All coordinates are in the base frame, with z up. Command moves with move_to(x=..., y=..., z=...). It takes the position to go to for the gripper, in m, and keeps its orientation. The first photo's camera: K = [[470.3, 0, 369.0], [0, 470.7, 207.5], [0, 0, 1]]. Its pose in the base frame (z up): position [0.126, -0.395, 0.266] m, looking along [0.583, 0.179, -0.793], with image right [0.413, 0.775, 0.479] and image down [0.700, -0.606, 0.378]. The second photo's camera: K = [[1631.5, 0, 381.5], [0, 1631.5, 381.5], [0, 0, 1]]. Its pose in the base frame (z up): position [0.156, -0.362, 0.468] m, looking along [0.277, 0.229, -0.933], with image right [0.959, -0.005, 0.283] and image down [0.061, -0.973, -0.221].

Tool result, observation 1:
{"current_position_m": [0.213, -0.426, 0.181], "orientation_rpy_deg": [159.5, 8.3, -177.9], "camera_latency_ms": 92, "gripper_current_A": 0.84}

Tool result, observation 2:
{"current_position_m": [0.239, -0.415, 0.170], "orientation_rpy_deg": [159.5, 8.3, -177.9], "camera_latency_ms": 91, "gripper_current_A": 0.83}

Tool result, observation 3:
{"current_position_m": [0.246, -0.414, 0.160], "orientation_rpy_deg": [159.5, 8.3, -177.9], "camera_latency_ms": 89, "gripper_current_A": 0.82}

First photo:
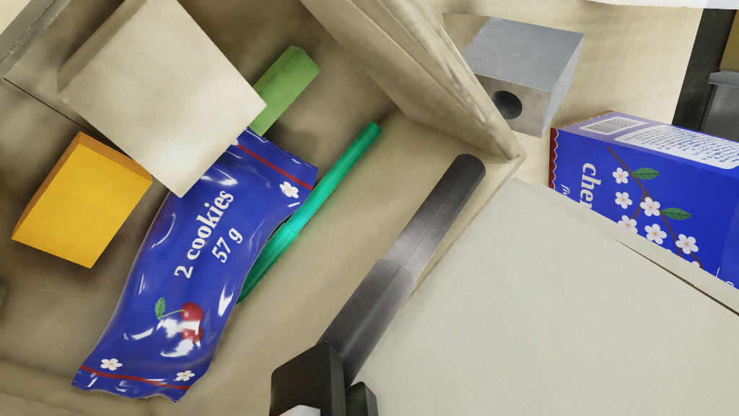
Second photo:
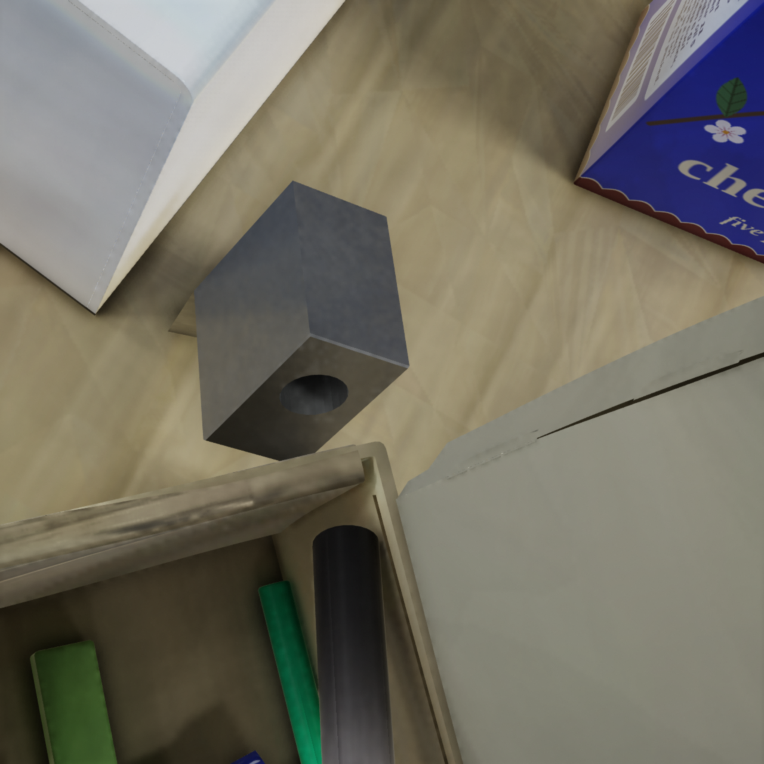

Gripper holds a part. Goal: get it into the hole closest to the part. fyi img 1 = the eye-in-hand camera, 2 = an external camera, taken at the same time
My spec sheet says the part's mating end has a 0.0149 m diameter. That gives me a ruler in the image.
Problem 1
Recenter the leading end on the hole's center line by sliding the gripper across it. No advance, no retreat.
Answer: move_to(x=0.242, y=-0.414, z=0.161)
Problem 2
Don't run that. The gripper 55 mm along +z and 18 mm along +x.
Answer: move_to(x=0.264, y=-0.414, z=0.215)
